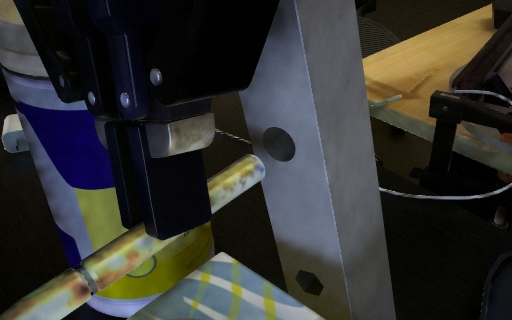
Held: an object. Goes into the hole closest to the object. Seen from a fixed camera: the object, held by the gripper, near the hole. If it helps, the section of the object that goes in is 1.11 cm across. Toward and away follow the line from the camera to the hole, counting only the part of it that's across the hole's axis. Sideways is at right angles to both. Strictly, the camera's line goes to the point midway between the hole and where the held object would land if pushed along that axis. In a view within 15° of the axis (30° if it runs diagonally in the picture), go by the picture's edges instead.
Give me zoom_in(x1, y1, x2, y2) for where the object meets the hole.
zoom_in(180, 80, 310, 210)
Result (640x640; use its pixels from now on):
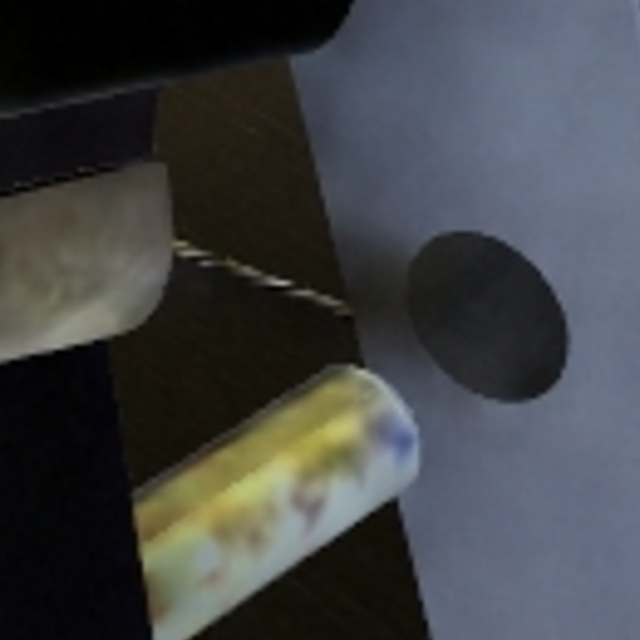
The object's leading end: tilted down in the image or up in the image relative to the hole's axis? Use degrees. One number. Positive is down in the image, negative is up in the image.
6
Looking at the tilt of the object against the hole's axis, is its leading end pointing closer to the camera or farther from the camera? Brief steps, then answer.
If it were straight, the object would be seen about 47° from end-on
It's seen about 56° from end-on
Its back end leans 56 - 47 = 9° farther from the camera, so its leading end points closer to the camera
Answer: closer
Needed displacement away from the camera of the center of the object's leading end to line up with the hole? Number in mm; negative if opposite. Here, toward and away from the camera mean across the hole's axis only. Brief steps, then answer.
Leading end at [375, 421], hole at [485, 318]
Gap along the axis ≈ 18.6 mm
Pushed straight in, it lands at [500, 314]
Its miss has a component of 13.8 px closer to the camera
Scale that way ≈ 8.72 px/mm
Offset = 13.8 / 8.72 = 1.6 mm
Answer: 1.6
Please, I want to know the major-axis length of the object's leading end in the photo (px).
143 px
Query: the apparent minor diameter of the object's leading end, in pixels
81 px
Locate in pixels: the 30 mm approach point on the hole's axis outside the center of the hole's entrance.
[274, 498]
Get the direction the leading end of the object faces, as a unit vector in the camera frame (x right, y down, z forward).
[0.69, -0.45, 0.57]
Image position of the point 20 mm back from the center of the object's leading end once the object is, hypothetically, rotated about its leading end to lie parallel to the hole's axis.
[220, 554]
